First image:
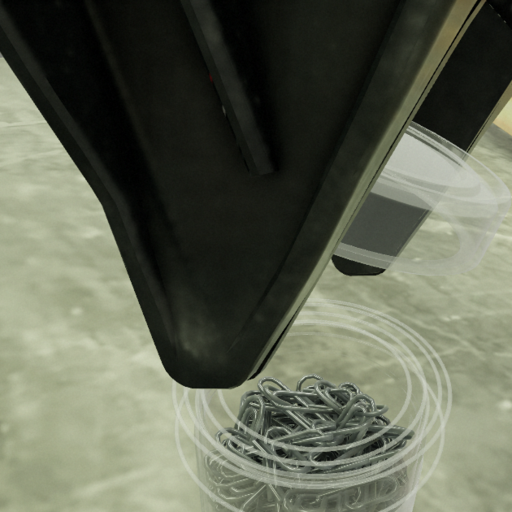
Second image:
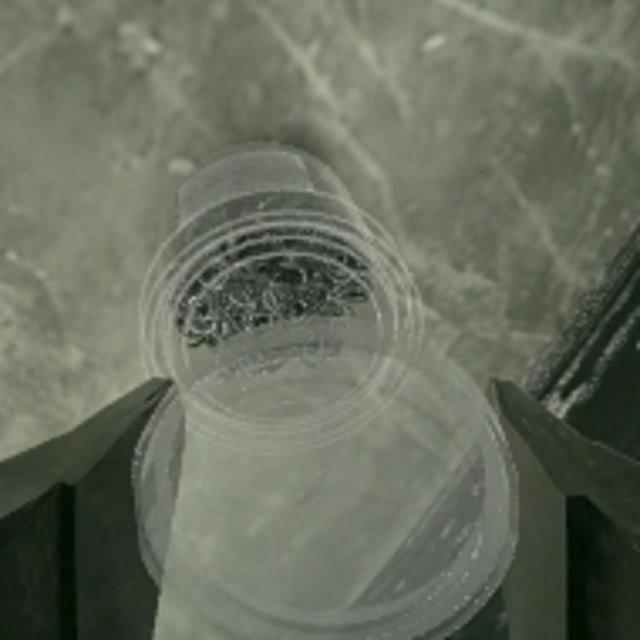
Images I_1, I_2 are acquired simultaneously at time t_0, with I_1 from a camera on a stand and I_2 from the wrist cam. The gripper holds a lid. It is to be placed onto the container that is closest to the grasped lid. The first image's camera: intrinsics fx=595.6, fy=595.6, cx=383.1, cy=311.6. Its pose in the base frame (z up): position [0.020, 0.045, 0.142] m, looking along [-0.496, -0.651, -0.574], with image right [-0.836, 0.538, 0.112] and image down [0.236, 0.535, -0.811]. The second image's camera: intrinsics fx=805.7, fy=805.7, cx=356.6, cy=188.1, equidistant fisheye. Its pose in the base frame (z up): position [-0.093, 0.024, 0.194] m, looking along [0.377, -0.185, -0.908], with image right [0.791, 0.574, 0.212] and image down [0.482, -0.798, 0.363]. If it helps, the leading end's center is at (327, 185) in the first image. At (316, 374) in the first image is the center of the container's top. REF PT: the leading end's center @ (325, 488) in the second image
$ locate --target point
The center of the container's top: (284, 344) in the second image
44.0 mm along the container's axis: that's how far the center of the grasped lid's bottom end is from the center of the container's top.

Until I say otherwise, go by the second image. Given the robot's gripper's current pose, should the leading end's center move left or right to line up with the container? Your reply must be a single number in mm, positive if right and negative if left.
-0.6
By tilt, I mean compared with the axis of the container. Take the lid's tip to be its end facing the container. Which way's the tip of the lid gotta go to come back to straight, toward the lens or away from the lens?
Toward
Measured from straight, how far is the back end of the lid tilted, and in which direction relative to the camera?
15.4°, toward the camera
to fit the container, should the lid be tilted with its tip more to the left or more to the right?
left
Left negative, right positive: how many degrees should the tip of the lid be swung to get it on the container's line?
-10.5°
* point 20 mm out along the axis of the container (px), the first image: (321, 298)
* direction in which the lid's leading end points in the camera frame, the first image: [-0.40, 0.82, 0.42]
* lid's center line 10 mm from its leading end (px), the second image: (322, 520)
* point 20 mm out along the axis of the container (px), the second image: (299, 401)
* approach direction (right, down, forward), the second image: [-0.21, -0.36, 0.91]
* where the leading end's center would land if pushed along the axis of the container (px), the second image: (287, 343)
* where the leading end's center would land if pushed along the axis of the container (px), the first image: (315, 376)
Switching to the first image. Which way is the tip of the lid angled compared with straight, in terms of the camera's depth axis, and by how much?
Toward the camera, 6.7°
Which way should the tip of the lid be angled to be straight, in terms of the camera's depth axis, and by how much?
Away from the camera, 6.7°
